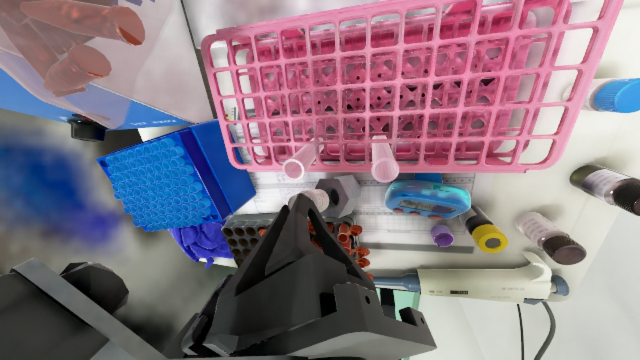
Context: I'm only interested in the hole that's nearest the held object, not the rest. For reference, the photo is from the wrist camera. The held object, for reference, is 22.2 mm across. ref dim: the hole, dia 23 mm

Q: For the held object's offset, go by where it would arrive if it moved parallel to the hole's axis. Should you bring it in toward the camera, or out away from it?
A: In toward the camera
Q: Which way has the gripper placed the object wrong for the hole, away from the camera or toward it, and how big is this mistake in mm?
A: Away from the camera, 3.8 mm.
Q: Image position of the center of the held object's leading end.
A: (319, 200)
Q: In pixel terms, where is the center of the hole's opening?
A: (328, 197)
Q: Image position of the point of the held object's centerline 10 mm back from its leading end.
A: (314, 201)
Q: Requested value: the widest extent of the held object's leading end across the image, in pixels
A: 22 px
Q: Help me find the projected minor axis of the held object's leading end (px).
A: 20 px
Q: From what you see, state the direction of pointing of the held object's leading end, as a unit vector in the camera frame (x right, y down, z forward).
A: [0.45, 0.00, 0.89]
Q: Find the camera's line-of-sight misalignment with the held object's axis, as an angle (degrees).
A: 27.2 degrees
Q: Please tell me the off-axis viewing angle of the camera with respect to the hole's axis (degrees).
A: 29.1 degrees
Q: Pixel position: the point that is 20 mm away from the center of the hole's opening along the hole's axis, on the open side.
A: (318, 199)
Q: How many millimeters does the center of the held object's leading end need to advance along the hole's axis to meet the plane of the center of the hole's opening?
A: 12.3 mm
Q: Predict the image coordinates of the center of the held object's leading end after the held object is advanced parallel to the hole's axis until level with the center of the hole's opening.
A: (325, 198)
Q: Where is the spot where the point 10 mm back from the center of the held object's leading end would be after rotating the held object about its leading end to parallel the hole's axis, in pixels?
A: (314, 201)
